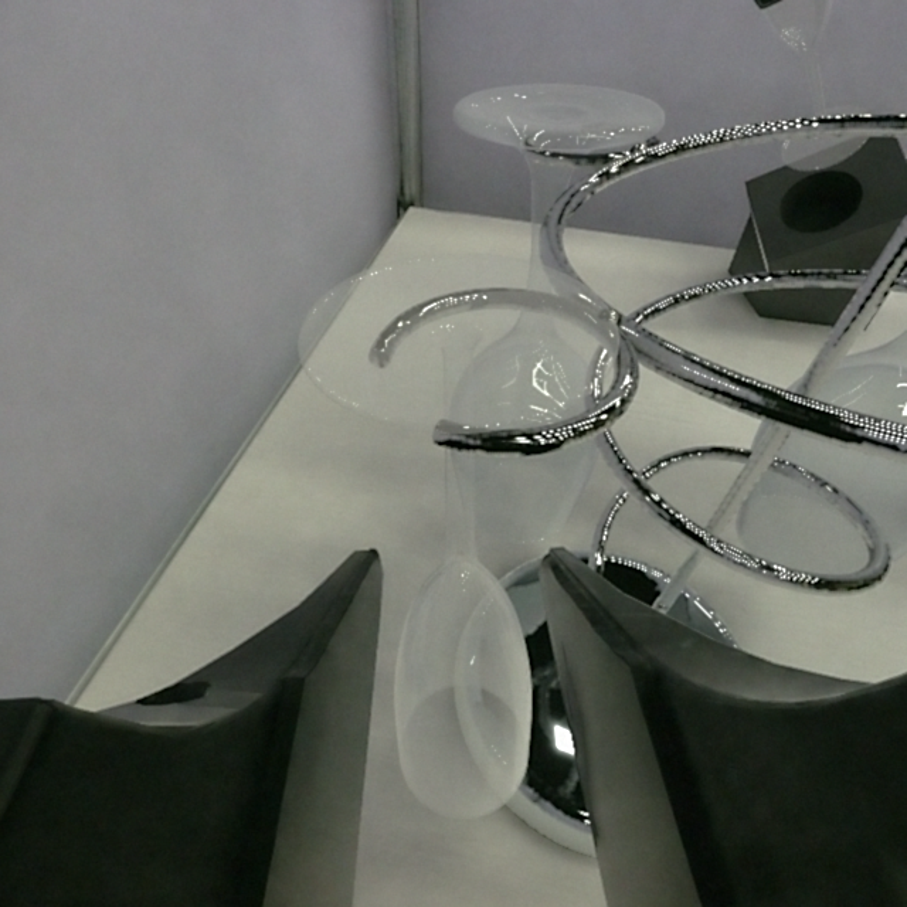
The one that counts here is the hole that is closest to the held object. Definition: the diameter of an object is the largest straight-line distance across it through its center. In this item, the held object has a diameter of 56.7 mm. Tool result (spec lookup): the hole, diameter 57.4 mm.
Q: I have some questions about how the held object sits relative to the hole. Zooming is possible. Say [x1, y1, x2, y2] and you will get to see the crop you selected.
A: [557, 0, 907, 350]
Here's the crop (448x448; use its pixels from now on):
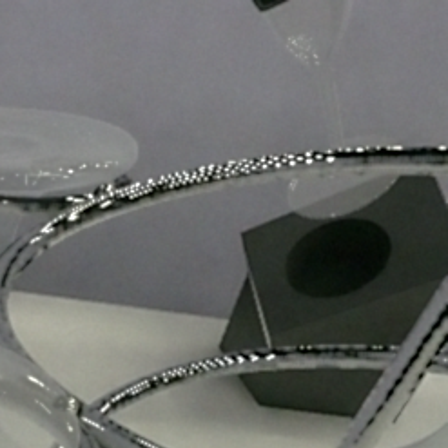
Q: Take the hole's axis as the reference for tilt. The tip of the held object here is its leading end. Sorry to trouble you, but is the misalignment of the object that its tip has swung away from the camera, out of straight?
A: No
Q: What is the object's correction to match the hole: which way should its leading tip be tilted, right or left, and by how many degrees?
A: Left, 6 degrees
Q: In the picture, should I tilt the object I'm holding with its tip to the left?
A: Yes
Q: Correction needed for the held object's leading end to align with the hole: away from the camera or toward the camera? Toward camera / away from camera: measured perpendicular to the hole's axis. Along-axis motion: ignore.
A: toward
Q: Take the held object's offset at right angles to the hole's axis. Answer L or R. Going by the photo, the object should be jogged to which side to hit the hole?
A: L
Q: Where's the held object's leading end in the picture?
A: (343, 177)
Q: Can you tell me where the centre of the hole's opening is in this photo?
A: (336, 257)
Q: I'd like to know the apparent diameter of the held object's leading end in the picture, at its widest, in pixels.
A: 125 px
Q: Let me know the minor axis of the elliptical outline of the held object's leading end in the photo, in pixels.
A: 68 px
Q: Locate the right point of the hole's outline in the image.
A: (391, 245)
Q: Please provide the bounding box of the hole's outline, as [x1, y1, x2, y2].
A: [284, 218, 391, 297]
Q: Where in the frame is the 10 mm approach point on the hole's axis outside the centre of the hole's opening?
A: (335, 247)
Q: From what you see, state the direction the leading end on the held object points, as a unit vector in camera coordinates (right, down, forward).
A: [0.60, 0.38, 0.71]
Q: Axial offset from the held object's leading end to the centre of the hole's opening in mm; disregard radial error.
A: 55 mm
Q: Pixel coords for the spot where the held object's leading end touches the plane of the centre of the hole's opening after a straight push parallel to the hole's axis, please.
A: (345, 240)
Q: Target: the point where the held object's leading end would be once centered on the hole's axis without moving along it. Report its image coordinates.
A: (332, 196)
